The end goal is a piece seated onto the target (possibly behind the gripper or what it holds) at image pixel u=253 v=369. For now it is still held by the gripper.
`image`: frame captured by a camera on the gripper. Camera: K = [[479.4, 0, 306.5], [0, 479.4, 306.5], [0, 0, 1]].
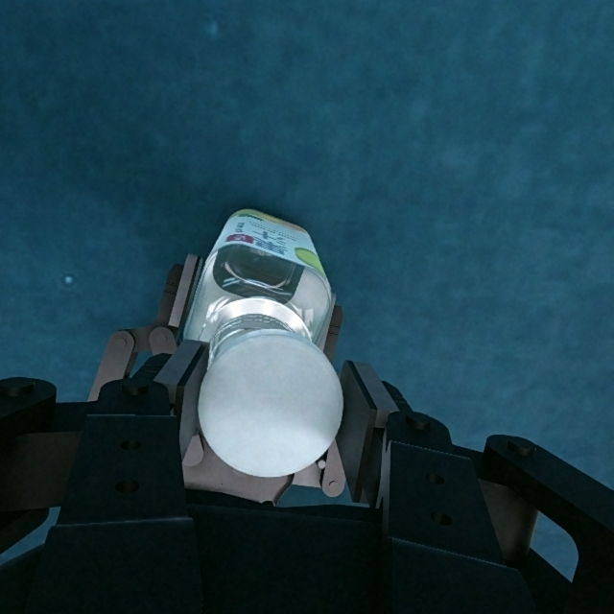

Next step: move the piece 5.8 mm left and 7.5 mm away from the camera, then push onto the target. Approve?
No. Tilt the piece's tail end 16 deg away from the camera, pivoting on its leading end. Then make that move, and guide it straight on.
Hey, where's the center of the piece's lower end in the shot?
(271, 396)
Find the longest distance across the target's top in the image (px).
92
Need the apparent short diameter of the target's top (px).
82
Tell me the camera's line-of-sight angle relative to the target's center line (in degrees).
27
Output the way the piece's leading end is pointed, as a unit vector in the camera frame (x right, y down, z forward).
[-0.09, -0.05, 0.99]
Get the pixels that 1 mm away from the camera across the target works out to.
2.6
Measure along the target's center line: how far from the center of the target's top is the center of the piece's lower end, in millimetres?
31.8 mm
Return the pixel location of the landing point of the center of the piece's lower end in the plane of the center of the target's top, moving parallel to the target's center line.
(271, 350)
